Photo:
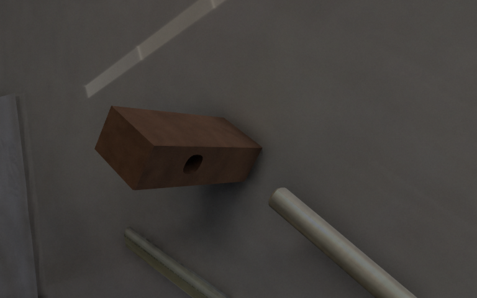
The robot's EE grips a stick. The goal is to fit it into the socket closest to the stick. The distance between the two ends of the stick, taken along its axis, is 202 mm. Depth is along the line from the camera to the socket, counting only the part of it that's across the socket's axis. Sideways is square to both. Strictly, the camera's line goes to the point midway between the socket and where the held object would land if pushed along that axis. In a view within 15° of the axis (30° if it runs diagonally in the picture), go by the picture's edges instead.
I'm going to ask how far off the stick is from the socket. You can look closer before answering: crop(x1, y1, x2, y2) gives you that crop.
crop(130, 50, 370, 290)
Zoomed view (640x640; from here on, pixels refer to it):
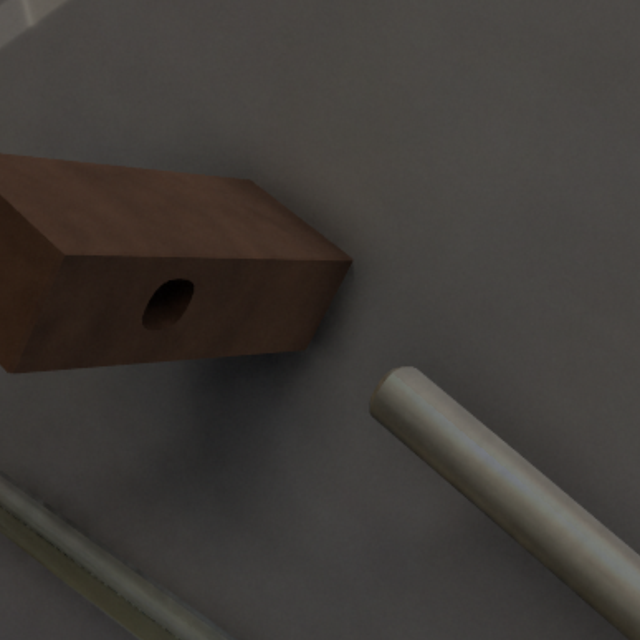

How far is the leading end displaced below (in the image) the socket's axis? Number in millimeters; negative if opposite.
-9.3

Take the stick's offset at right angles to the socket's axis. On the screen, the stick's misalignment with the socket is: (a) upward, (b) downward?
(a) upward
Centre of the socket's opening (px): (168, 304)
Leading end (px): (388, 387)
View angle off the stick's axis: 66 deg
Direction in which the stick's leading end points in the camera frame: [-0.66, -0.53, 0.53]
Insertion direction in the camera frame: [-0.67, -0.54, 0.52]
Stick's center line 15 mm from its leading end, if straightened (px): (493, 474)
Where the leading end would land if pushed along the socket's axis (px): (217, 245)
